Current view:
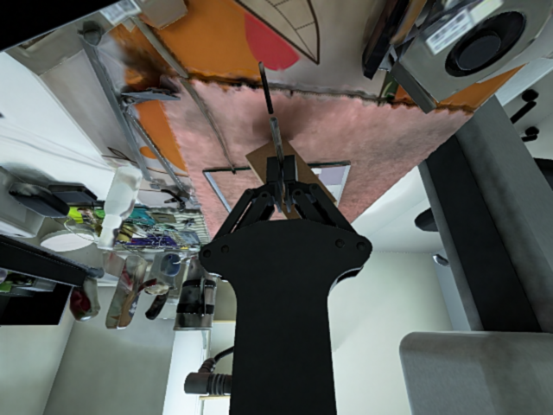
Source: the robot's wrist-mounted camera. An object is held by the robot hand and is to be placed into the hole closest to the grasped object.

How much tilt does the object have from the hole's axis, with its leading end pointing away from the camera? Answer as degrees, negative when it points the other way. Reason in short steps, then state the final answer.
If it were straight, the object would be seen about 28° from end-on
It's seen about 37° from end-on
Its tail end leans 37 - 28 = 9° farther from the camera, so its leading end points closer to the camera
So: -9
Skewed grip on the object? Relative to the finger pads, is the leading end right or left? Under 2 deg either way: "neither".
neither
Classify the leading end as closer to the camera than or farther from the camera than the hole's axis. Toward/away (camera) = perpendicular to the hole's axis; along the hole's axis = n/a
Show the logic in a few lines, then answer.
Leading end at (288, 200), hole at (288, 199)
Gap along the axis ≈ 25.1 mm
Pushed straight in, it lands at (291, 213)
Its miss has a component of 14.2 px closer to the camera
Scale that way ≈ 0.97 px/mm
Offset = 14.2 / 0.97 = 14.6 mm
So: Closer
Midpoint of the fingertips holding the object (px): (282, 159)
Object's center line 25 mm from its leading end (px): (284, 180)
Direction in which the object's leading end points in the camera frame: [0.16, 0.57, 0.80]
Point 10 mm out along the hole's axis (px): (287, 194)
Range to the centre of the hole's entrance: 22.1 cm
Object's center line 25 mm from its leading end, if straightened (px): (285, 184)
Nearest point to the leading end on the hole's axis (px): (285, 185)
